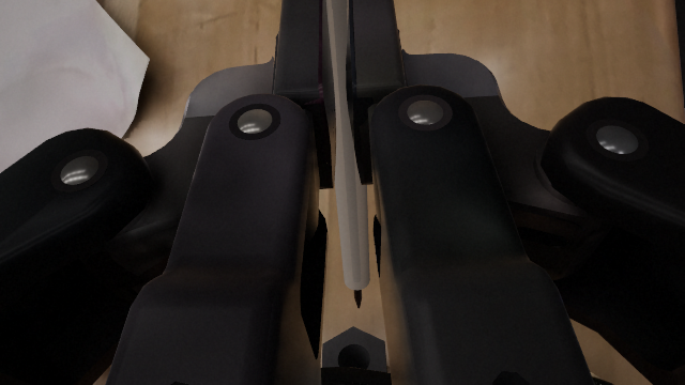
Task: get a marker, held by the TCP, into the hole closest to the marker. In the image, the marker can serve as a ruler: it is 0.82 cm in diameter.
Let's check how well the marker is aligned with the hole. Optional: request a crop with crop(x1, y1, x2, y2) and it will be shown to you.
crop(280, 215, 450, 385)
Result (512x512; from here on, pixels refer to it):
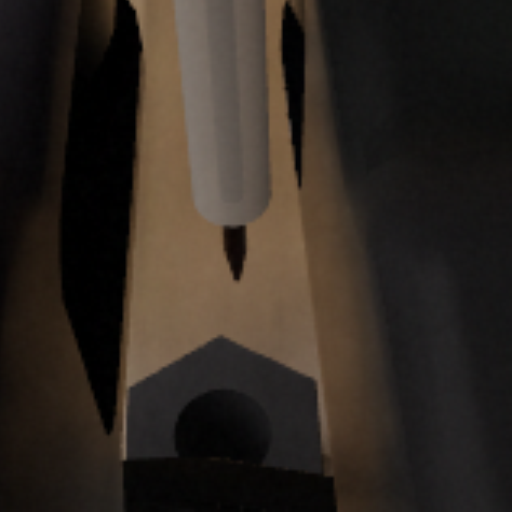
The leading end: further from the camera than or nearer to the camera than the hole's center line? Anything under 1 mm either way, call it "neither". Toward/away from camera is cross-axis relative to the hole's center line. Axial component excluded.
further
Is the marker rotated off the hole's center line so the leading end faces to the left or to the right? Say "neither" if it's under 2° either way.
neither
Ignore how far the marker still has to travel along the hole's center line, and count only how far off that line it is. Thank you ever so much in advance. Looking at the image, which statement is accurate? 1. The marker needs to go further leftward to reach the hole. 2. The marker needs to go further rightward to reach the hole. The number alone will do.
1
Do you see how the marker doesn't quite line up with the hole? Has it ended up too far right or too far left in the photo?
It's ended up too far right.
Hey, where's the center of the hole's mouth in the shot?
(222, 434)
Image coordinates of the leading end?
(237, 278)
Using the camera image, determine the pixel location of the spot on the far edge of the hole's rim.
(217, 389)
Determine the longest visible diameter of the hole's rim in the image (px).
98
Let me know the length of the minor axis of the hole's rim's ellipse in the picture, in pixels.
93
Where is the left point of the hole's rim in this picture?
(173, 440)
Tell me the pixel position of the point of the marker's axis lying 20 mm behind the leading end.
(230, 171)
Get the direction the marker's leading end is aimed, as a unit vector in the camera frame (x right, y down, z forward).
[0.06, 0.73, 0.68]
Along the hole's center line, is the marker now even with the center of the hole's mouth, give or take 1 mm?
no
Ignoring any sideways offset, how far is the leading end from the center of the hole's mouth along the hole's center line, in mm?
32.7 mm
